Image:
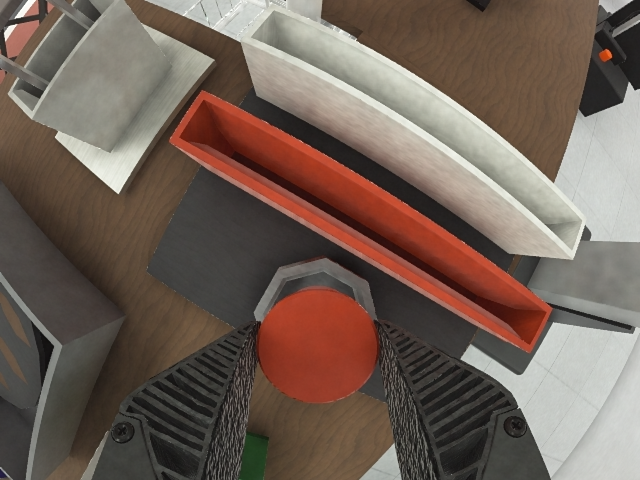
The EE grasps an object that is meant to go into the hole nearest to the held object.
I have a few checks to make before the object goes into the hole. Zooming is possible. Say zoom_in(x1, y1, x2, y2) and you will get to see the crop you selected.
zoom_in(240, 190, 420, 370)
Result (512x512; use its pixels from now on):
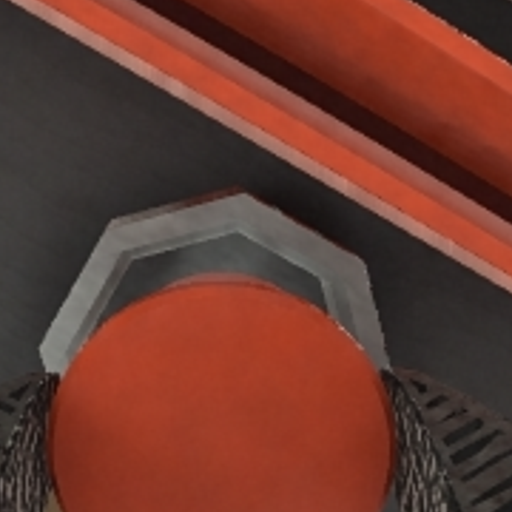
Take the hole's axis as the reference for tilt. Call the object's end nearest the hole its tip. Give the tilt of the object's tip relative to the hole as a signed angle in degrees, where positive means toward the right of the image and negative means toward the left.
+3°
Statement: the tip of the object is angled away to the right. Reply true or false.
true
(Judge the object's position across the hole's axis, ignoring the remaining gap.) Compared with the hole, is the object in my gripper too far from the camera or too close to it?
It's too close to the camera.
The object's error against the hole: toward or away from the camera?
Toward
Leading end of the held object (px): (221, 377)
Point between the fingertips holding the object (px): (220, 387)
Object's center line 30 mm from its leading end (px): (221, 448)
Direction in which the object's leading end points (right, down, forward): [-0.01, -0.02, 1.00]
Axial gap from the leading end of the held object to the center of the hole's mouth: 10 mm
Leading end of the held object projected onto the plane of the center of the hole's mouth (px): (217, 359)
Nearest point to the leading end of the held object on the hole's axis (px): (222, 390)
